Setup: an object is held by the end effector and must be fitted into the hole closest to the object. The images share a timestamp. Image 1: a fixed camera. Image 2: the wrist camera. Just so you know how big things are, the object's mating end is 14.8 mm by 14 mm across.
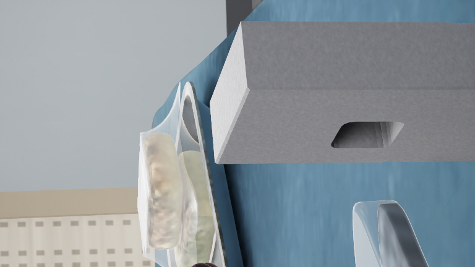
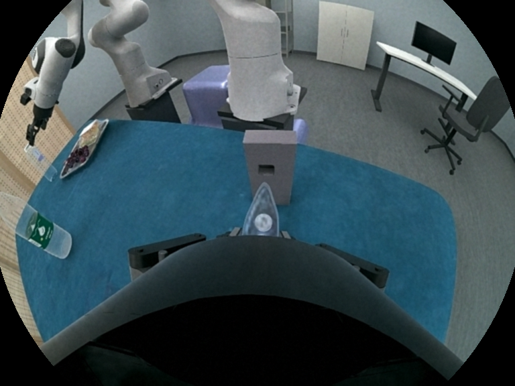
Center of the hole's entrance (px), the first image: [366, 135]
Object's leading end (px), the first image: [374, 200]
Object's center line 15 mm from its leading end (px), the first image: [385, 249]
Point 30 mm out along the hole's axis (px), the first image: [379, 231]
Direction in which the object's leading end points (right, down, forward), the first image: [-0.17, -0.91, 0.38]
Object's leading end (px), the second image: [264, 184]
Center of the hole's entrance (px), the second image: [266, 170]
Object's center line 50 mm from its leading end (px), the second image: [260, 229]
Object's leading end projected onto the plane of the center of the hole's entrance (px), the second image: [265, 170]
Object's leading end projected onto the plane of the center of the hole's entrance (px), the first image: [365, 135]
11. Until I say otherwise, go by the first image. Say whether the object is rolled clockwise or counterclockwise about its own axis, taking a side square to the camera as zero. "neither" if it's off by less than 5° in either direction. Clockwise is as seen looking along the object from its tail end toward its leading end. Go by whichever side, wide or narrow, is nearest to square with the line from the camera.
Clockwise
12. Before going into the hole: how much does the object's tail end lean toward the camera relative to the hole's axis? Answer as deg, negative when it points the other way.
-1.4
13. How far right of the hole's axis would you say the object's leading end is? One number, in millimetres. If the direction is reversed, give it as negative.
-0.3
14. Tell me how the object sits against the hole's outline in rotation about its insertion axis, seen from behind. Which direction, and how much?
Clockwise, 5.9 degrees
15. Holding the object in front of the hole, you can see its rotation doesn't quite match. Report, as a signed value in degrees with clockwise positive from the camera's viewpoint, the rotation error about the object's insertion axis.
+5.9 degrees
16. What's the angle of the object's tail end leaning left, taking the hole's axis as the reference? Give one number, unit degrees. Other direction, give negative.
-4.9
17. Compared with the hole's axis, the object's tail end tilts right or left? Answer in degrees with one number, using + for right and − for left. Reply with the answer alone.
4.9
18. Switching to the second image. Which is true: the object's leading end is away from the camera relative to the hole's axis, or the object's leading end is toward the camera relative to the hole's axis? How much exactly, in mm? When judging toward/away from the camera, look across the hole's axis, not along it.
Toward, 0.3 mm
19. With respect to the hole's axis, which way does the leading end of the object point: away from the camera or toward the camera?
Toward
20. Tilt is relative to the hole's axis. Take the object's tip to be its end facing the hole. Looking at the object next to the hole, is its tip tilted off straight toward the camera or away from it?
Its tip is tilted off toward the camera.
